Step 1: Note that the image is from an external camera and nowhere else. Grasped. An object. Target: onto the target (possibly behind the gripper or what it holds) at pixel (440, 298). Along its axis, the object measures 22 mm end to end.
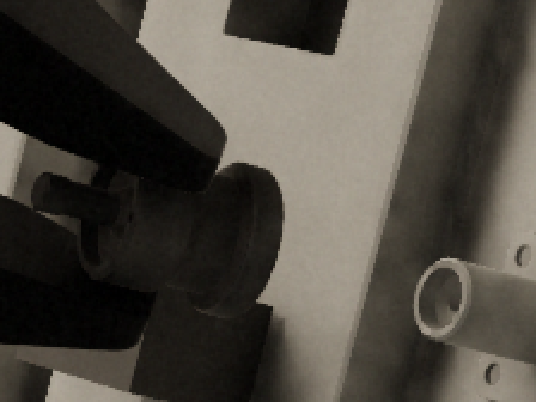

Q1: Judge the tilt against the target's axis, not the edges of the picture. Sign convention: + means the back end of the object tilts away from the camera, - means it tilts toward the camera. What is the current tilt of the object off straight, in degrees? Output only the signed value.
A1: +14

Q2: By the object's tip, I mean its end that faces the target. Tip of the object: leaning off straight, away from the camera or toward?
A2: Toward
